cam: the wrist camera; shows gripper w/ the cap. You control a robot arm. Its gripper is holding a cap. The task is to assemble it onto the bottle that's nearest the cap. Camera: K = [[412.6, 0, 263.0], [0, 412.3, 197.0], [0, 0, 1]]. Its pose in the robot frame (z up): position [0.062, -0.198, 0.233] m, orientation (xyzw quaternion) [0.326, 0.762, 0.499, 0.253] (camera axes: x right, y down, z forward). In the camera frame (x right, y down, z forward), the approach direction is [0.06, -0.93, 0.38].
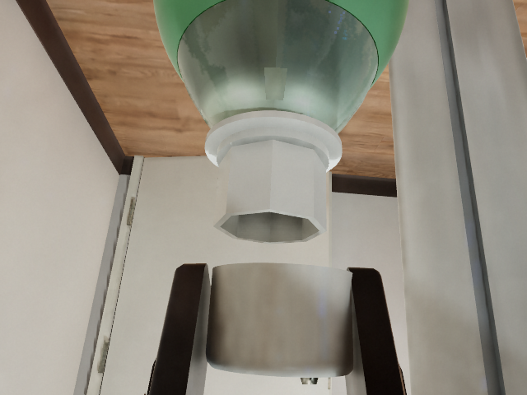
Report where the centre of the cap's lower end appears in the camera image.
[282, 273]

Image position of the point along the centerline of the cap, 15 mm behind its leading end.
[280, 347]

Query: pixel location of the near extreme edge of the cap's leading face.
[284, 263]

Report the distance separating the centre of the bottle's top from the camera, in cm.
9.0 cm

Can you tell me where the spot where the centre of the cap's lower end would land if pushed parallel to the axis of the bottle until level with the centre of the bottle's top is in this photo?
[284, 232]

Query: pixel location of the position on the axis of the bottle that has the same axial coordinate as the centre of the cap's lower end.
[267, 270]

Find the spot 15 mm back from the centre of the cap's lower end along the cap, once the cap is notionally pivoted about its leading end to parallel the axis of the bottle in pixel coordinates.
[279, 347]

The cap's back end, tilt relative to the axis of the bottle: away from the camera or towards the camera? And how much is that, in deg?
away, 5°

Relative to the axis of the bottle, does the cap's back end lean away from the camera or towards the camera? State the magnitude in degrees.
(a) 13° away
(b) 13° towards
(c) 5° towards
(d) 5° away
d

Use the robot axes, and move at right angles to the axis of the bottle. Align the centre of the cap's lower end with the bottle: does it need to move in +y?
no

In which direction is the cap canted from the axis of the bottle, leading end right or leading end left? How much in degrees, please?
left, 1°

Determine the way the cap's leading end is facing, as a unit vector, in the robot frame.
[-0.06, -0.07, -1.00]

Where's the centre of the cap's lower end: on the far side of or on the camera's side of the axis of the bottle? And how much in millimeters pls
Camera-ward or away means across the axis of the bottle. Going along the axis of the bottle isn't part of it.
far side, 1.9 mm

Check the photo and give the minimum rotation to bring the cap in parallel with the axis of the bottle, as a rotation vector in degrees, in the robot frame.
[4, -3, 0]

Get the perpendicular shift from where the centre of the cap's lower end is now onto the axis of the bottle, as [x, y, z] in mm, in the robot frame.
[0.8, -3.7, 0.0]
